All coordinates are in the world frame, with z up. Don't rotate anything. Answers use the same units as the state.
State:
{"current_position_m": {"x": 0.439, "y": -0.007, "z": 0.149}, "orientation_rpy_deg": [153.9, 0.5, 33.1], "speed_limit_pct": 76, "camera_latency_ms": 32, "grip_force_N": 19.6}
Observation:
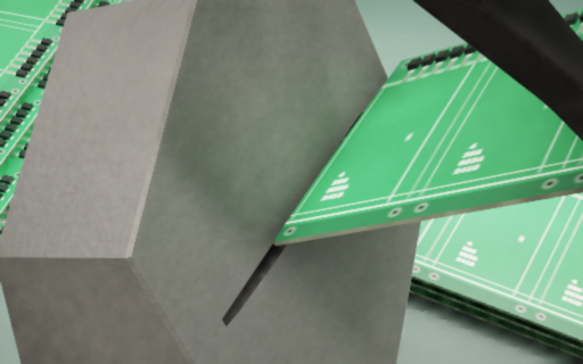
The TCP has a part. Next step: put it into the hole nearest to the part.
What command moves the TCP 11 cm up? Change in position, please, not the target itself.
{"x": 0.000, "y": 0.000, "z": 0.110}
